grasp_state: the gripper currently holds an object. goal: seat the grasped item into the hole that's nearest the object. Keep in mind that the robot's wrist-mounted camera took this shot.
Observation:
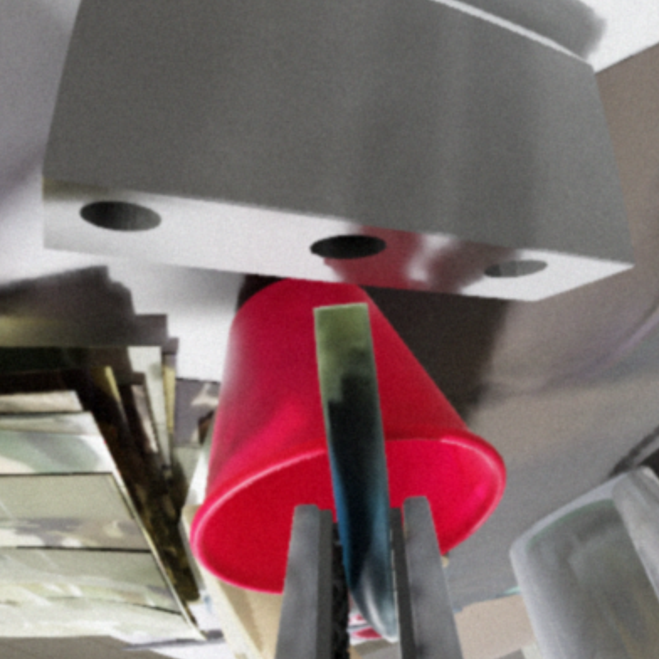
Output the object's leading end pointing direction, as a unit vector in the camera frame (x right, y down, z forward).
[-0.11, -0.99, 0.04]
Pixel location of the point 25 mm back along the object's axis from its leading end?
(356, 446)
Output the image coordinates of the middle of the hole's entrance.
(347, 247)
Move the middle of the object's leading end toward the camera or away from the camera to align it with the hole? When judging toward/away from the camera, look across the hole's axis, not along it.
Toward
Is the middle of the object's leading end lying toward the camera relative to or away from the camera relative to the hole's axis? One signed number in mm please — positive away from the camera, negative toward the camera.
5.2
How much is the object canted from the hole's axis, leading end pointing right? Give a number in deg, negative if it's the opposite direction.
-5
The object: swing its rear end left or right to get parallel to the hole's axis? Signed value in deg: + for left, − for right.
5
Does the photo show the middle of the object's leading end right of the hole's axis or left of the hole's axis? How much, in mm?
Left, 1.5 mm
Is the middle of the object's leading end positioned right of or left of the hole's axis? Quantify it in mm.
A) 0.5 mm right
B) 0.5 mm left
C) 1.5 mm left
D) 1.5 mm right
C
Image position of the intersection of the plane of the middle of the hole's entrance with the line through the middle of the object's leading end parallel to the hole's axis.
(339, 257)
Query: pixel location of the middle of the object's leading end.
(340, 305)
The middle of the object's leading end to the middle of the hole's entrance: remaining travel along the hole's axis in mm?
8.6 mm
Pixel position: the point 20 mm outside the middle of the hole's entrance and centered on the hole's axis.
(351, 368)
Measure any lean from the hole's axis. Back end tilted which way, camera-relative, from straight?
Away from the camera.
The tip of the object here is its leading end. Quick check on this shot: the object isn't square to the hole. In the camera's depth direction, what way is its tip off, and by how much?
Toward the camera, 17°
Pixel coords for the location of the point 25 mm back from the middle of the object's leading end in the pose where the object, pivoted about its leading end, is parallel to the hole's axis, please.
(344, 454)
